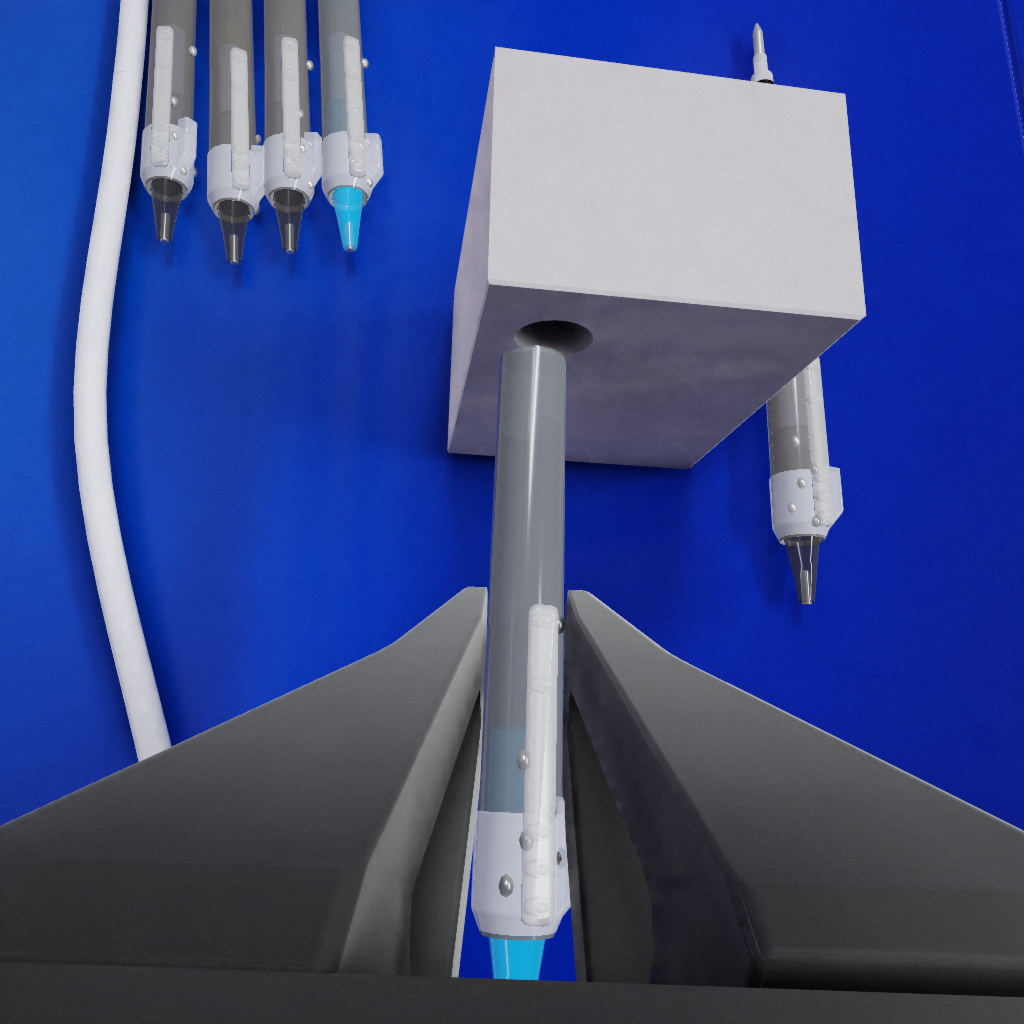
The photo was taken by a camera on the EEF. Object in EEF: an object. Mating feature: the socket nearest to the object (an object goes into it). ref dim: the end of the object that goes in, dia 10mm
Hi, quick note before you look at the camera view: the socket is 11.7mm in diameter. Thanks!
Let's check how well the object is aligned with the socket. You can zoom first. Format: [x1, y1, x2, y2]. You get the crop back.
[370, 270, 680, 580]
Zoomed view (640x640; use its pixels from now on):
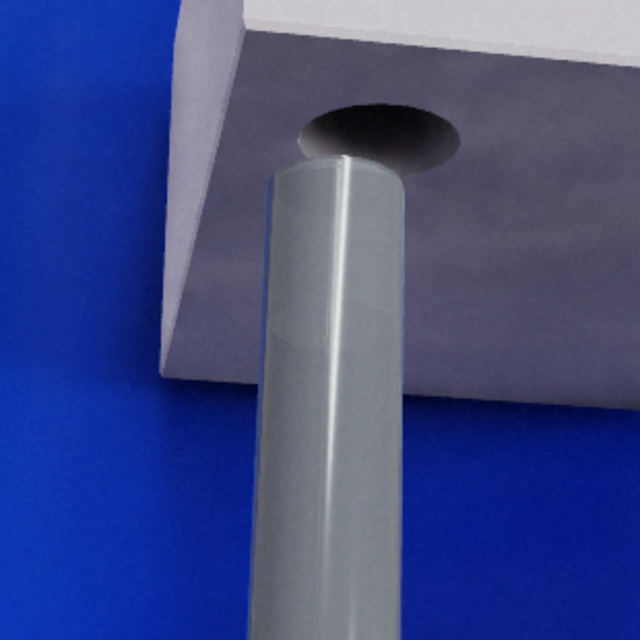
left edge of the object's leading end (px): (267, 188)
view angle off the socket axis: 64 degrees
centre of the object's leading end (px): (335, 188)
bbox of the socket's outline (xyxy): [298, 104, 459, 177]

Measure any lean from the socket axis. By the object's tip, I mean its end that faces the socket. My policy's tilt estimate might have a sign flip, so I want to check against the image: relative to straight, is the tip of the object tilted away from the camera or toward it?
The tip is tilted away from the camera.

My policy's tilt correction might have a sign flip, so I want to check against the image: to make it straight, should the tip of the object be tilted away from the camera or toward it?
The tip should be tilted toward the camera.

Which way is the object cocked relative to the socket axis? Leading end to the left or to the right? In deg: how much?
0 degrees
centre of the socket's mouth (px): (378, 142)
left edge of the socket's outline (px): (297, 141)
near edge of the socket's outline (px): (380, 103)
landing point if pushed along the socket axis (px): (336, 145)
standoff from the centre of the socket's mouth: 3.4 mm
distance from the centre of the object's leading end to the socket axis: 3.1 mm
